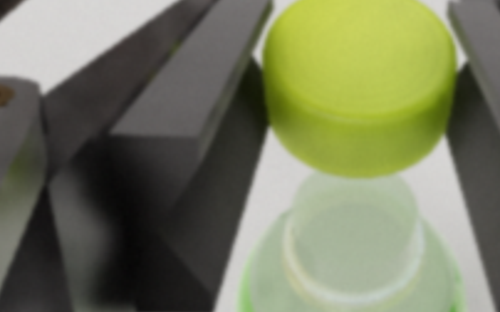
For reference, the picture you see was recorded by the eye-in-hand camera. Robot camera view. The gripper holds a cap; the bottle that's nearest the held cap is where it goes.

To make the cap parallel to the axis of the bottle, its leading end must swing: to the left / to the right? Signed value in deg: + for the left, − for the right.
0

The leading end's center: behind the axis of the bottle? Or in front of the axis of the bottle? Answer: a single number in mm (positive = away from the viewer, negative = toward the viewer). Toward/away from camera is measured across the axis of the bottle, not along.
+2.9

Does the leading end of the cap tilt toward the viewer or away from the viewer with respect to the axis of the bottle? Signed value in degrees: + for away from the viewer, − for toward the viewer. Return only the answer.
0

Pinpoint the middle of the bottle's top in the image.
[354, 211]

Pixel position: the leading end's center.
[359, 102]

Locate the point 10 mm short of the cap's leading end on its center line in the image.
[360, 60]

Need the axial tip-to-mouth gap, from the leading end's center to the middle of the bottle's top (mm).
30.0 mm

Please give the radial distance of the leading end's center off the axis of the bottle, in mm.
2.9 mm
